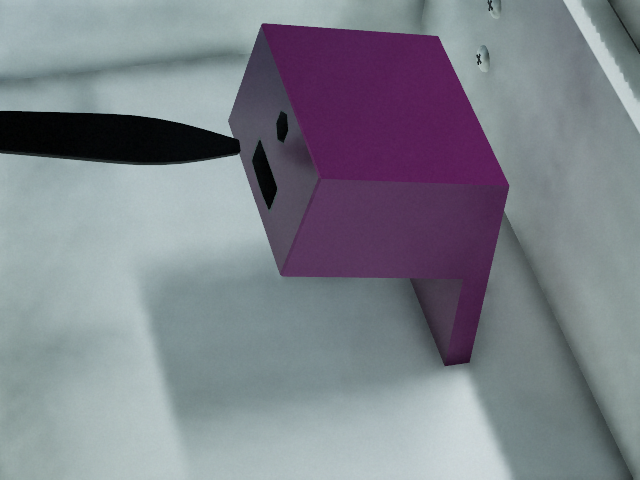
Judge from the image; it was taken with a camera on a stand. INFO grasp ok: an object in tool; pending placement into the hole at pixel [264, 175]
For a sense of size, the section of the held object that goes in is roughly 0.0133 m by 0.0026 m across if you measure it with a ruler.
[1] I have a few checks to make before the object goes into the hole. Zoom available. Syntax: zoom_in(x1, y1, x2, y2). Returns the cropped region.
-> zoom_in(80, 0, 330, 250)
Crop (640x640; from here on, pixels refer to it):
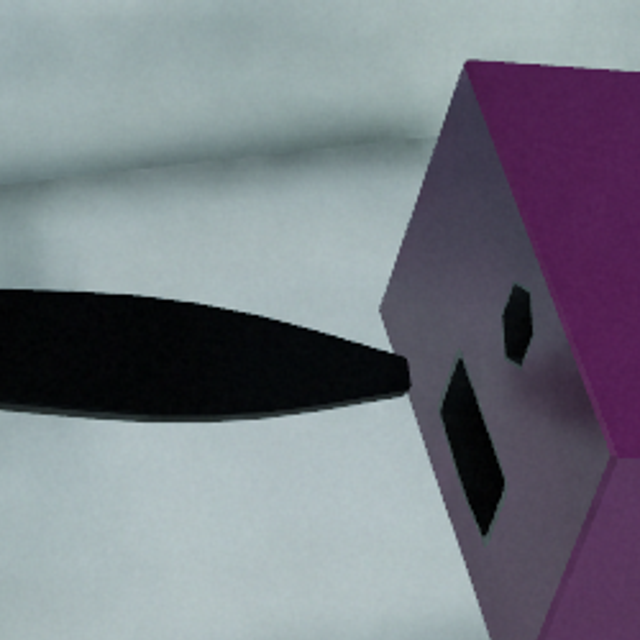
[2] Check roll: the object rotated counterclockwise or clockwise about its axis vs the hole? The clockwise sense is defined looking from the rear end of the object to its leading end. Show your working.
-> Across its leading end, its midline runs from (403, 357) to (409, 396)
Matched to the hole, that would run from (401, 362) to (412, 391)
So it's rolled about 22° clockwise
So: clockwise
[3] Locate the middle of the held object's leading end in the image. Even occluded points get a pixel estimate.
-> (406, 376)
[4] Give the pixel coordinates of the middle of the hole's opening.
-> (471, 448)
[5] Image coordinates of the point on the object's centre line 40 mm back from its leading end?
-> (31, 356)
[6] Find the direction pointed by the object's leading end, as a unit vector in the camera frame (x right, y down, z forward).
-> [0.90, 0.03, 0.44]
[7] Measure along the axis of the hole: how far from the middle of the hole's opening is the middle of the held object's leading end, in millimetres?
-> 6.8 mm
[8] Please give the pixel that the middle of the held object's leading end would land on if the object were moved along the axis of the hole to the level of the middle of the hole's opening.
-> (468, 379)
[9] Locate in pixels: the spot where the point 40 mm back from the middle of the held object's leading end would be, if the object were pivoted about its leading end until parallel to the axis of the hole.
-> (24, 360)
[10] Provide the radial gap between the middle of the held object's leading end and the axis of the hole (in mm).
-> 7.2 mm
